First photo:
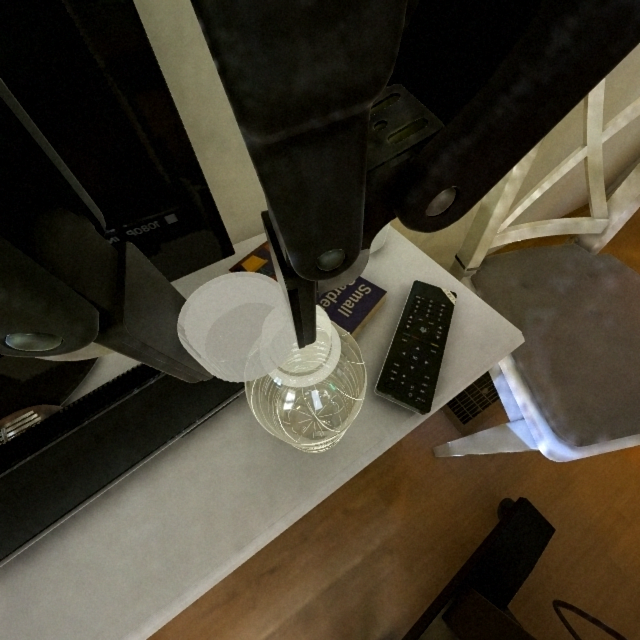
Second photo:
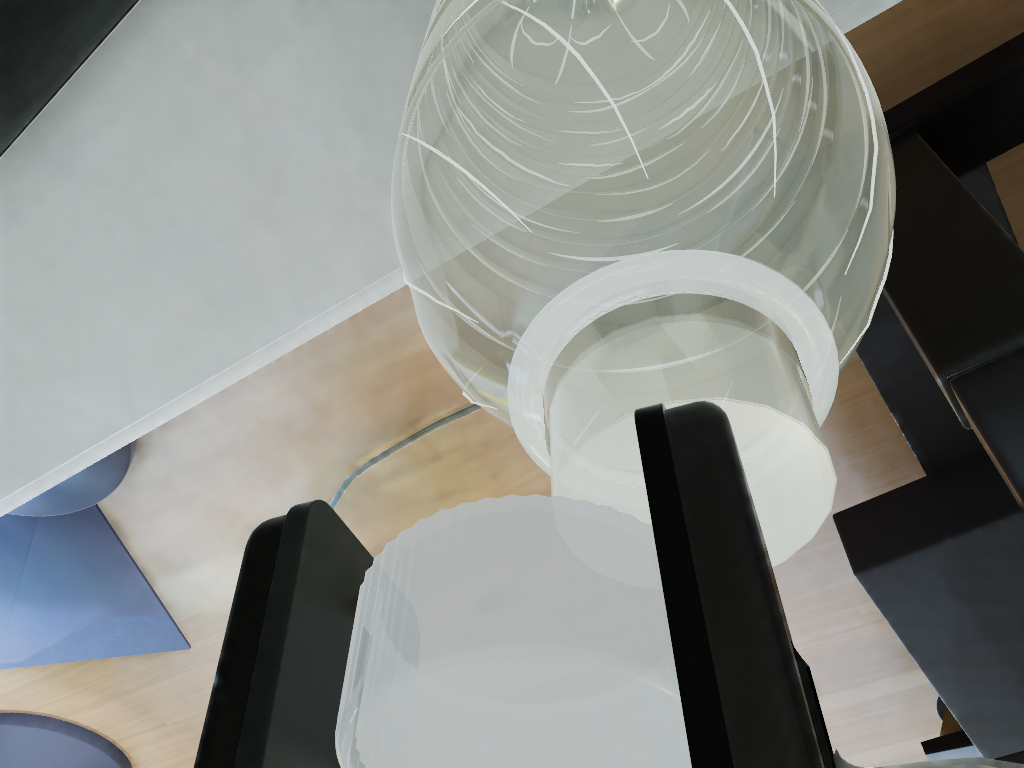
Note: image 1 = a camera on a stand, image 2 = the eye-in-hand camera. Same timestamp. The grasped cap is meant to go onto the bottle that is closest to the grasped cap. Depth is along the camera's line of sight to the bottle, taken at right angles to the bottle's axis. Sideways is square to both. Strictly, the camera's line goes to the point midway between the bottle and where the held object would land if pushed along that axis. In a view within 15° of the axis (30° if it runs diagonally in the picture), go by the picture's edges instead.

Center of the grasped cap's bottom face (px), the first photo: (248, 335)
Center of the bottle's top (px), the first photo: (296, 328)
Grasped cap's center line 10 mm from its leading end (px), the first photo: (237, 317)
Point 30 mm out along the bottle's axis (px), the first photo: (283, 265)
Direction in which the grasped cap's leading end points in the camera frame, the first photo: [0.03, 0.55, 0.83]
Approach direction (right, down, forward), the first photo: [0.02, 0.52, 0.85]
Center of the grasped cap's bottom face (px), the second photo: (531, 617)
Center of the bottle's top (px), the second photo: (692, 504)
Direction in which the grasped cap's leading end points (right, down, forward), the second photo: [0.02, -0.61, 0.80]
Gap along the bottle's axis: 6.8 mm
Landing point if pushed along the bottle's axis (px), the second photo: (531, 553)
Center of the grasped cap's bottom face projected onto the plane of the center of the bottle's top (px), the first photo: (253, 345)

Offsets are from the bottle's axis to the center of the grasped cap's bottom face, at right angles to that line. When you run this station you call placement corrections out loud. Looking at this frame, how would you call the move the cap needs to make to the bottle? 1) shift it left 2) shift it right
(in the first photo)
2

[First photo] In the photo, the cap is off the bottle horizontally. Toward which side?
The left side

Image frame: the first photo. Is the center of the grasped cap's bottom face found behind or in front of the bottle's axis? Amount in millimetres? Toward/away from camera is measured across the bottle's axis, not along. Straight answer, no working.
0.3 mm in front

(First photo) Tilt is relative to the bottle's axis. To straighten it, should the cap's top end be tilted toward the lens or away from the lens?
Toward the lens, 2.3 degrees.

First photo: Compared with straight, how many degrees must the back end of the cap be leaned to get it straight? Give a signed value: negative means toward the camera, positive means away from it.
-2.3°

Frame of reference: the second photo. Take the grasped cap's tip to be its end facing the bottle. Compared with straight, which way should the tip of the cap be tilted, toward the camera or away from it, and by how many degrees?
Toward the camera, 2.4°

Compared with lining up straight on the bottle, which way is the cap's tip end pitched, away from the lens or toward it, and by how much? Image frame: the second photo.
Away from the lens, 2.4°
